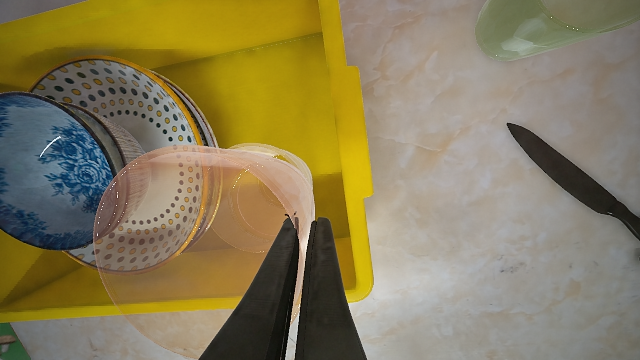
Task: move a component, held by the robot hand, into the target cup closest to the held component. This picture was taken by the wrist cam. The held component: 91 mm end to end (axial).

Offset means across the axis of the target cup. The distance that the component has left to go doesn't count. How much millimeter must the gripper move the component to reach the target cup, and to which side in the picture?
15.6 mm to the left
